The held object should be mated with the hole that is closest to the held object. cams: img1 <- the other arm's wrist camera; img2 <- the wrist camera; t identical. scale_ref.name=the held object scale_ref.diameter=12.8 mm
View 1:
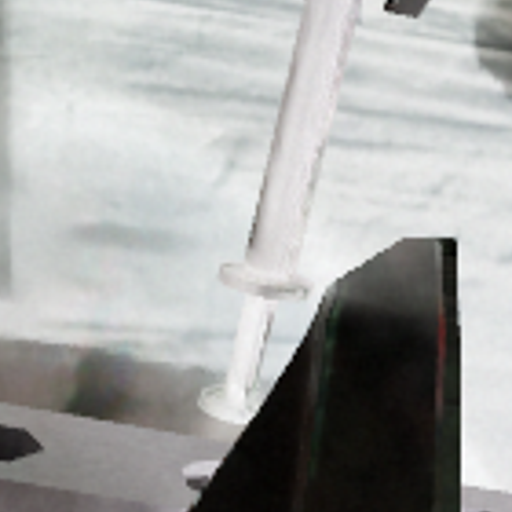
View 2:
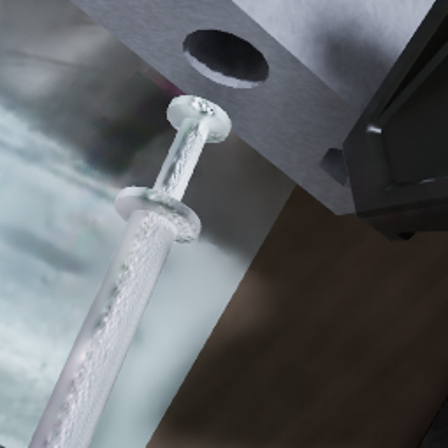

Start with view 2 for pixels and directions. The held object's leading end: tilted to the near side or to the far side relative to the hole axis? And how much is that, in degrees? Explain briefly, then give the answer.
Leading end at (200, 115)
50 mm back along its center line: (67, 424)
If it were straight, that would be at (66, 424)
The difference has a component of 0.8 px to the near side
At about 1.29 px/mm, that's 0.8 / 1.29 = 0.6 mm
Its rear end leans asin(0.6 / 50) = 1° that way, so its leading end points to the far side
Final answer: far side, 1 deg

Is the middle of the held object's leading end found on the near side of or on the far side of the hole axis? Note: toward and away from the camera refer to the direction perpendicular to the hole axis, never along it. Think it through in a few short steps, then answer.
View 2: leading end at (200, 115), hole at (225, 59)
View 1: leading end at (235, 409), hole at (233, 482)
Let g be the gap along the axis, d the offset away from view 2's camera, and s the offset to the right in view 2
s ≈ -0.1 mm
In view 2 it looks 9.2 mm out along the axis: 0.84 g + 0.54 d = 9.2
In view 1 it looks -2.0 mm across the axis (right is positive): -0.53 d - 0.85 s = -2.0
Solving: g = 8.4 mm, d = 3.9 mm
Final answer: far side
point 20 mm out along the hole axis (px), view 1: (268, 336)
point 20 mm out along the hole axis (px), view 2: (178, 168)
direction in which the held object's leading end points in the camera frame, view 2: [0.36, -0.83, 0.43]
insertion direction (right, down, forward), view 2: [0.37, -0.83, 0.41]
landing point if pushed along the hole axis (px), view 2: (219, 72)
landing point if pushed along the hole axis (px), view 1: (221, 469)

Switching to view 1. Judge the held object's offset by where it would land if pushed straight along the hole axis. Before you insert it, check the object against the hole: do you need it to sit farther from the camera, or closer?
Closer

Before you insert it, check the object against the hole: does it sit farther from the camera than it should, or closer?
Farther
